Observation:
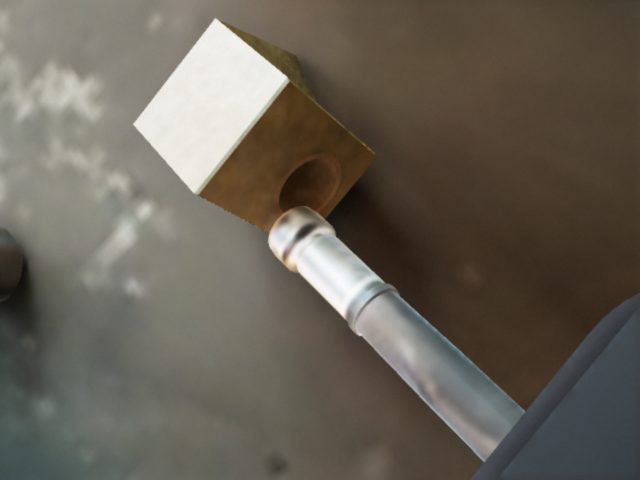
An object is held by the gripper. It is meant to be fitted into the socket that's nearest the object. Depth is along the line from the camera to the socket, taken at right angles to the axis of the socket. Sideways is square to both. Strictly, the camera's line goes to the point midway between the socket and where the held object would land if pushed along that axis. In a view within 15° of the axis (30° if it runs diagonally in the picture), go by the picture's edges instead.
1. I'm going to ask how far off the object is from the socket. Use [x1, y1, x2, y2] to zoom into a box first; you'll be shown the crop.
[210, 80, 520, 390]
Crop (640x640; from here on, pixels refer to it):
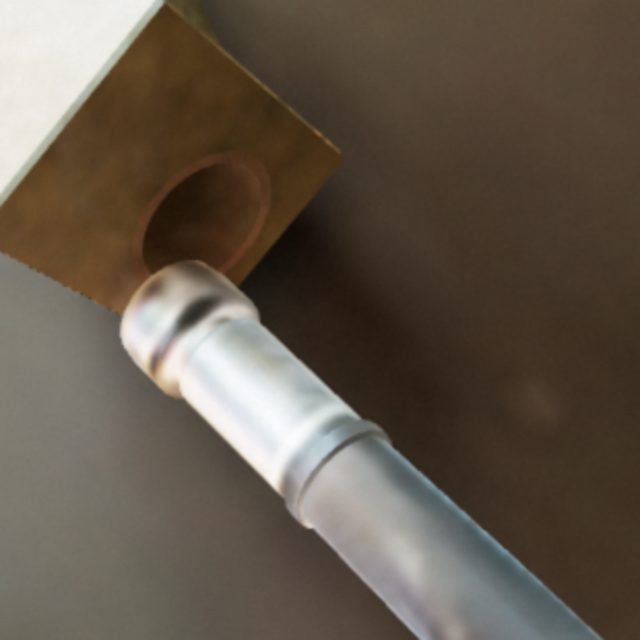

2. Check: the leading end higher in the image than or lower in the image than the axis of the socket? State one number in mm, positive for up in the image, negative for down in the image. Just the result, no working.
-9.2

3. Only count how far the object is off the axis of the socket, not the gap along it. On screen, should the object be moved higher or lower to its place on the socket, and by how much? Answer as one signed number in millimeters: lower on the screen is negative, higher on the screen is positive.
+9.2 mm

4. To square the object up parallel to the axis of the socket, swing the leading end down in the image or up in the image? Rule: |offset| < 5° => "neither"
neither
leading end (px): [164, 304]
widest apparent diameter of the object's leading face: 118 px
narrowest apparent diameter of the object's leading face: 72 px
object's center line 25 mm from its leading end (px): [304, 440]
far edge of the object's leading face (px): [189, 327]
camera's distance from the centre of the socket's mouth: 16.5 cm
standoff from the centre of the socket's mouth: 1.3 mm
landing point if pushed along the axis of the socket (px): [157, 297]
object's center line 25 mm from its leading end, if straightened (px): [301, 445]
